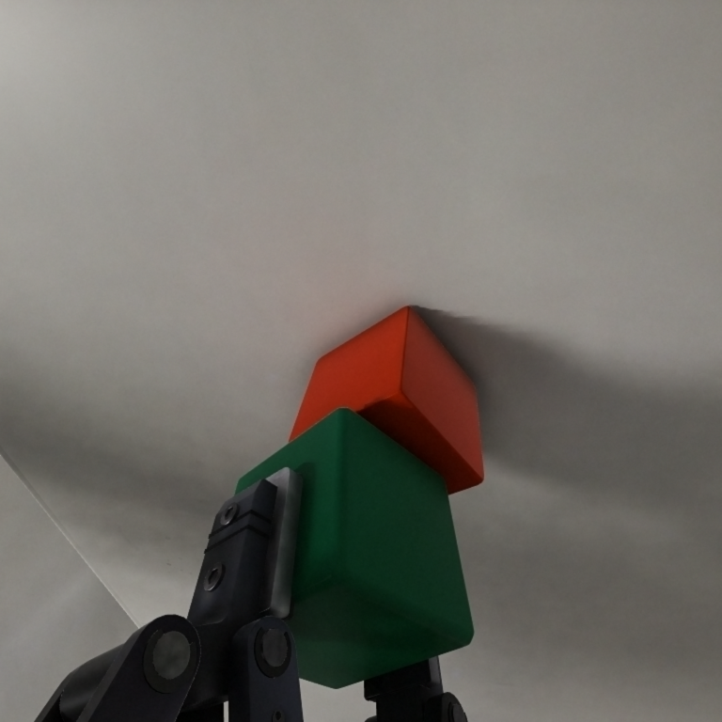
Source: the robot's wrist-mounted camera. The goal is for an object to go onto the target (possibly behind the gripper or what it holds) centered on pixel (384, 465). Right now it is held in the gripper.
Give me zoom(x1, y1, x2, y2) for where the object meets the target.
zoom(130, 272, 580, 722)
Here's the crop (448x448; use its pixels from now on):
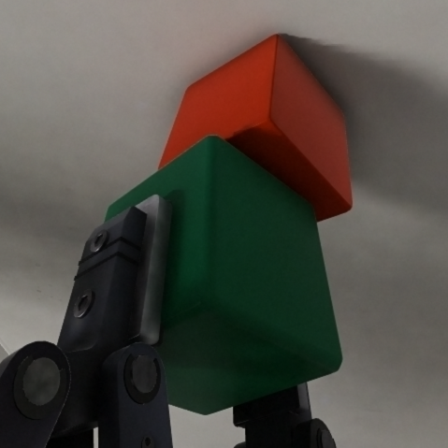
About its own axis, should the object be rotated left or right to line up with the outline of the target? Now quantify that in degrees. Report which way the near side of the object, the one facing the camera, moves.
Right, 4.2°
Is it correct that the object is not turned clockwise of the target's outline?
Yes
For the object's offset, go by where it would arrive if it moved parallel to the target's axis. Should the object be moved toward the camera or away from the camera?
toward the camera
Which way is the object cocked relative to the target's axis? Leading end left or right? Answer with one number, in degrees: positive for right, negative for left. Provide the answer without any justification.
-8.4
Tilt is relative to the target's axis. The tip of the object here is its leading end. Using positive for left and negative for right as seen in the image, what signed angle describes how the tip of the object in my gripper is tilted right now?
8.4°
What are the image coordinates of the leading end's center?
(211, 204)
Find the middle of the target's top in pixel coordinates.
(253, 192)
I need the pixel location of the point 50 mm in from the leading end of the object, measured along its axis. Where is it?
(207, 372)
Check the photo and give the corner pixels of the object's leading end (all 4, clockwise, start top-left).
(106, 204), (213, 127), (315, 203), (209, 261)
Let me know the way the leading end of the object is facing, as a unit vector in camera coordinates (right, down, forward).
[-0.02, -0.61, 0.79]
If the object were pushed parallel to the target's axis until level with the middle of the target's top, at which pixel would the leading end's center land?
(213, 192)
